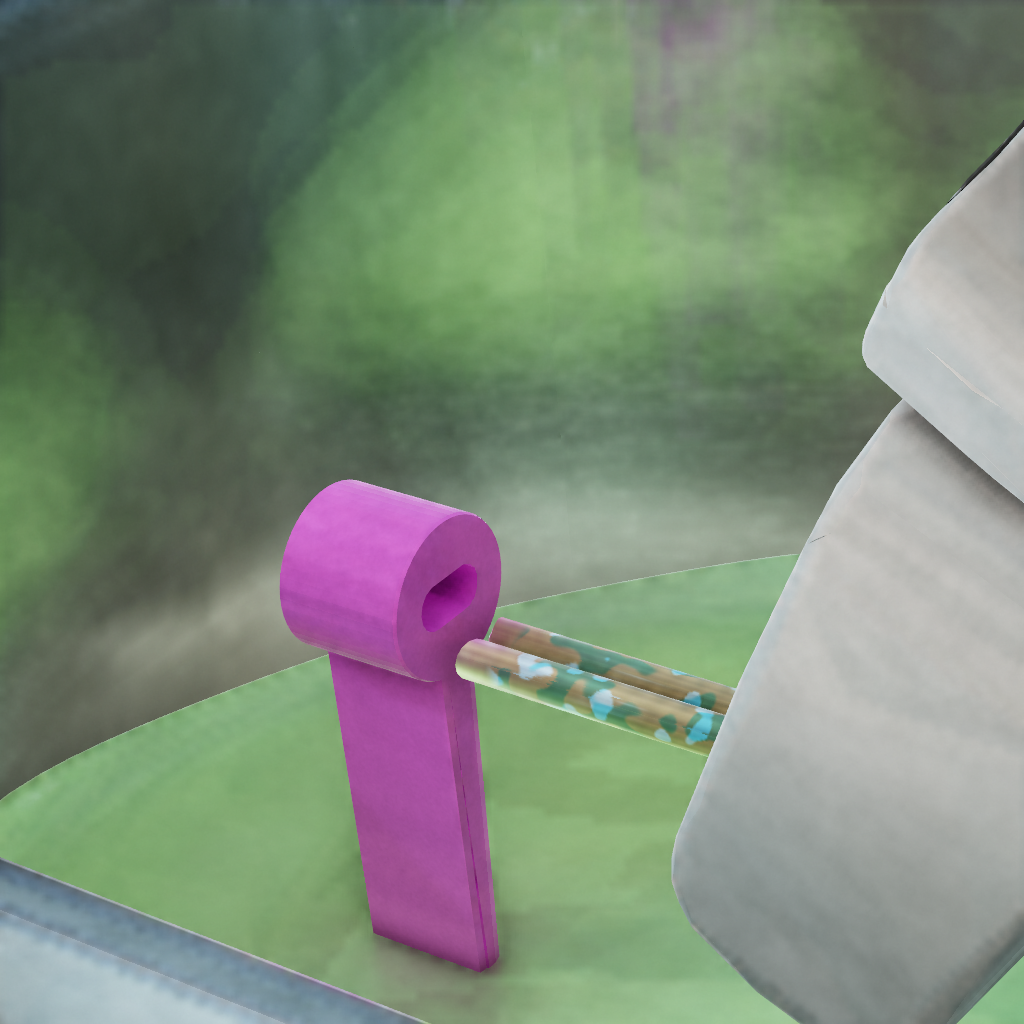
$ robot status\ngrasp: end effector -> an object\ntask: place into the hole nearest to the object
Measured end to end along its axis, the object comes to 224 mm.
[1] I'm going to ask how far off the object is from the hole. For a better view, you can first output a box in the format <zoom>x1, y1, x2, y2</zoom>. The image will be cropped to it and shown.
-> <zoom>330, 390, 760, 820</zoom>
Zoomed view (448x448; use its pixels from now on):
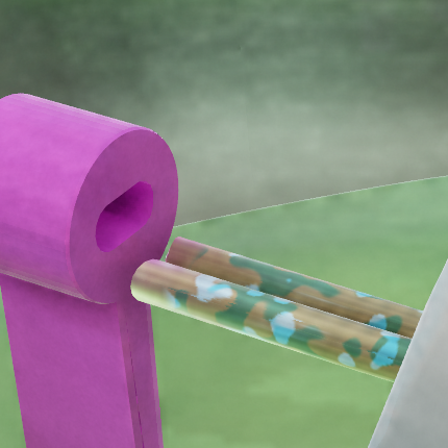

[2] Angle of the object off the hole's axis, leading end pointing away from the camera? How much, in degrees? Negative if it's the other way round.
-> 0.3

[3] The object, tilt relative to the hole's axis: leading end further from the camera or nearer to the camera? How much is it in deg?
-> further, 0.3°

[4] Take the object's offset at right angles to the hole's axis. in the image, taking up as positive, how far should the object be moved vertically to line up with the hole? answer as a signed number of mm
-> +6 mm

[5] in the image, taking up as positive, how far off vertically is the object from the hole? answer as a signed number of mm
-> -6 mm

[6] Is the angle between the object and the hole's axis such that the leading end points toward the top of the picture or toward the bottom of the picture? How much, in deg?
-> up, 0.2°

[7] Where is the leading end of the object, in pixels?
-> [154, 267]

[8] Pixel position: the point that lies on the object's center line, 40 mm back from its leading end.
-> [369, 334]

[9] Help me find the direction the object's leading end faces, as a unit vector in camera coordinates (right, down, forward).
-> [-0.80, -0.23, 0.56]

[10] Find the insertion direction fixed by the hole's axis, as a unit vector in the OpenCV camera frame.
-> [-0.80, -0.23, 0.55]

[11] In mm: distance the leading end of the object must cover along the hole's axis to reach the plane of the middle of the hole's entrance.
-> 8 mm

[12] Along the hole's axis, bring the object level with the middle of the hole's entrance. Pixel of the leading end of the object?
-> [115, 254]

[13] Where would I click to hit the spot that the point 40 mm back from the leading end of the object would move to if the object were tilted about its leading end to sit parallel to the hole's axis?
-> [370, 333]
